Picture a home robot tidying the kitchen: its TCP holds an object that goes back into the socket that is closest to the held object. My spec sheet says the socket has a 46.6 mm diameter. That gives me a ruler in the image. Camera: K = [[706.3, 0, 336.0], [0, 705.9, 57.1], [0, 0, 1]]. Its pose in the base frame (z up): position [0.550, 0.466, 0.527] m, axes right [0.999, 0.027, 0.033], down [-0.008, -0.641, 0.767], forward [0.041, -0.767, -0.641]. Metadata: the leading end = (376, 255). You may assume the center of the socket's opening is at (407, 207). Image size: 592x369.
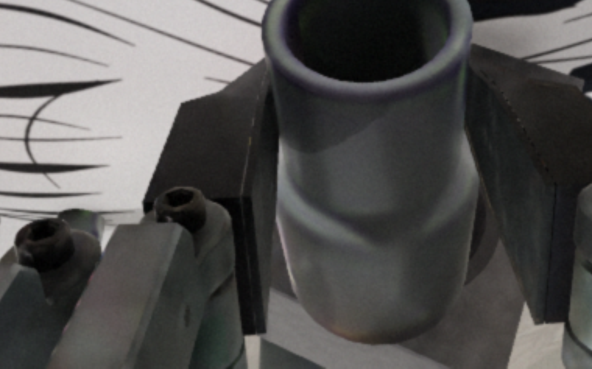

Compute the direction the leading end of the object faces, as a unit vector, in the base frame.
[0.09, -0.99, 0.07]
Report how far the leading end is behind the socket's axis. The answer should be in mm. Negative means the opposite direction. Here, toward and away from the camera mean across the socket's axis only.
-30
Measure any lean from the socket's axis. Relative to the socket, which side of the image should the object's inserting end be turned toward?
Left
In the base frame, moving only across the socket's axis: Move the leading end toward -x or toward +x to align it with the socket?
+x
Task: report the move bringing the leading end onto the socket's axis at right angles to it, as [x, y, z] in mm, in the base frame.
[13.3, 0.0, -27.8]
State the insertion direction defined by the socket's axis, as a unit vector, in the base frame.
[0.00, -1.00, 0.00]
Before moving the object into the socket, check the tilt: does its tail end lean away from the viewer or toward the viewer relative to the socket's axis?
Away
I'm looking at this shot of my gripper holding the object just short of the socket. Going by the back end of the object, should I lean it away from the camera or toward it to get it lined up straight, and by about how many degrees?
Toward the camera, 2.4°
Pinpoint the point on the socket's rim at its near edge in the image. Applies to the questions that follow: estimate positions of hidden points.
(394, 281)
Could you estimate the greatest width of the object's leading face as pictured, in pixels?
179 px
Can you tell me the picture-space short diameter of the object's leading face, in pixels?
164 px
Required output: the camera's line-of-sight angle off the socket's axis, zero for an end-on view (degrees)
28.8°
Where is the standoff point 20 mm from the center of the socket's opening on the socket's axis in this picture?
(415, 173)
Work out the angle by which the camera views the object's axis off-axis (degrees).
27.9°
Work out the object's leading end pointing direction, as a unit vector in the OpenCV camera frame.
[0.07, 0.69, 0.72]
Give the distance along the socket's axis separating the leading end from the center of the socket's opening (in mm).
29 mm
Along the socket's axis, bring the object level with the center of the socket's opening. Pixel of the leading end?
(369, 300)
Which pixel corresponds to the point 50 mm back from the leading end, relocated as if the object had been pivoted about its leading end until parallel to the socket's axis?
(395, 142)
